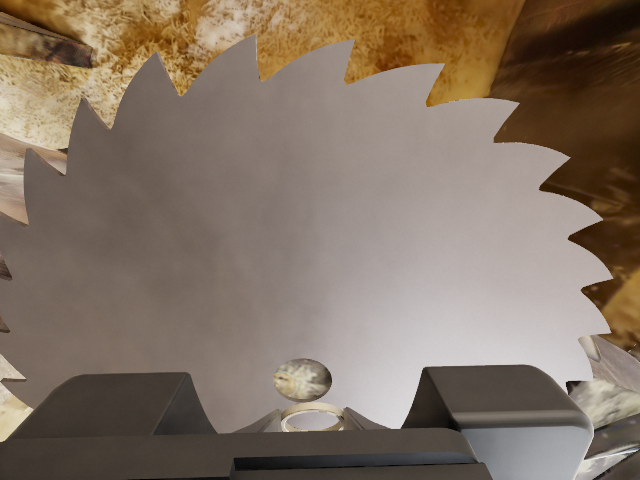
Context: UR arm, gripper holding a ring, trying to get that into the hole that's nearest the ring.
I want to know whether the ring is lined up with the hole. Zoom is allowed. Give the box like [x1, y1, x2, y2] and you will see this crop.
[250, 310, 400, 460]
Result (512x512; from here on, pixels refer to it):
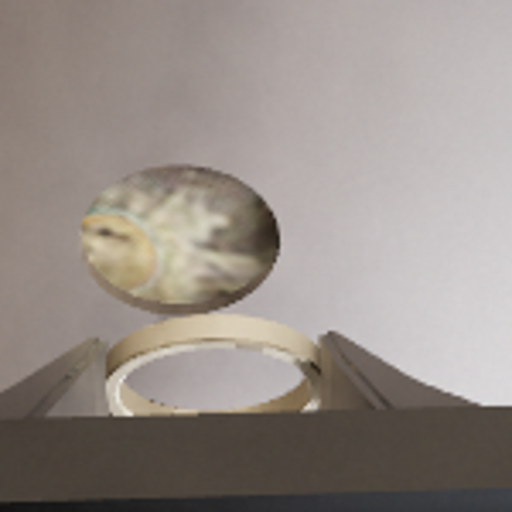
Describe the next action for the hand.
Tilt the ring's tail end 14° toward the camera, pivoting on its leading end. Shift the ring 5 mm left and 2 mm toward the camera. Then slide it straight in.
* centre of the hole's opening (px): (180, 243)
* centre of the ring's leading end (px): (213, 368)
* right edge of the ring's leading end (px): (324, 367)
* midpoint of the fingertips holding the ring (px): (209, 362)
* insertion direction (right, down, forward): [-0.02, -0.39, 0.92]
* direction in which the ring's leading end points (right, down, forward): [-0.03, -0.60, 0.80]
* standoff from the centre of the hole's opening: 19 mm
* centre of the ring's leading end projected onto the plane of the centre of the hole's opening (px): (214, 255)
